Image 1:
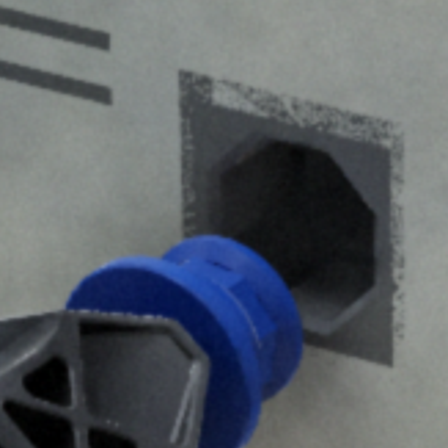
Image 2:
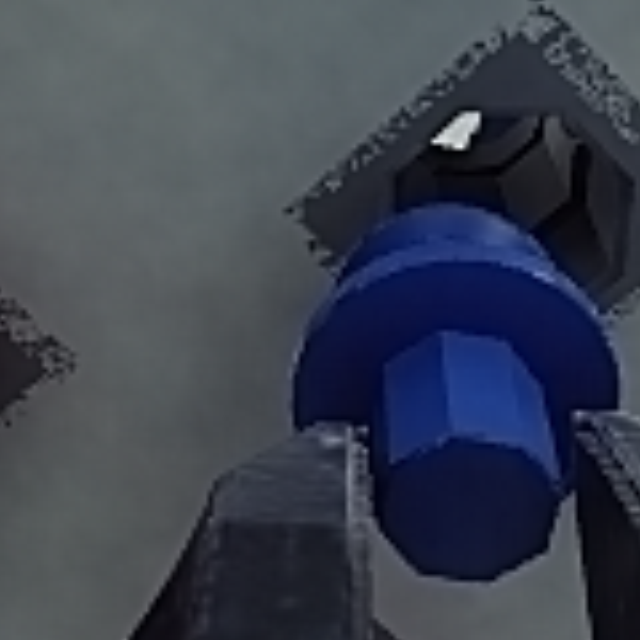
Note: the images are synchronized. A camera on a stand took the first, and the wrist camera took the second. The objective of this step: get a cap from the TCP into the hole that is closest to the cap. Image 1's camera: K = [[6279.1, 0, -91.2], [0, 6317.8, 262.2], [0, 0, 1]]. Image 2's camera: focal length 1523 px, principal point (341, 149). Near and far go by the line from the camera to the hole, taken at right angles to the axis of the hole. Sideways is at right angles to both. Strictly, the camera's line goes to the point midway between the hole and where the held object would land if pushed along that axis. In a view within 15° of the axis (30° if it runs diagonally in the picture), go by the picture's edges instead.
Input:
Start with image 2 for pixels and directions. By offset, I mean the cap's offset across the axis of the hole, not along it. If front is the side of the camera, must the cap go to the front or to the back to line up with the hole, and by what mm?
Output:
To the front, 1.7 mm.
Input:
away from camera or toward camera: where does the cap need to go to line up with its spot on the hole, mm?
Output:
toward camera, 1.7 mm
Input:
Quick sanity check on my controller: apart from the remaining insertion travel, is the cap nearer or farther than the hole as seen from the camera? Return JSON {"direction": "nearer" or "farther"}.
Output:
{"direction": "farther"}
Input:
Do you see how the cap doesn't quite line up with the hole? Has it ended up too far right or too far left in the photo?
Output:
It's ended up too far left.
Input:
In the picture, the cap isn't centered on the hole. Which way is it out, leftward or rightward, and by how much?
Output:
Leftward, 6.1 mm
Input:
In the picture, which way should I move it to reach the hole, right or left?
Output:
right
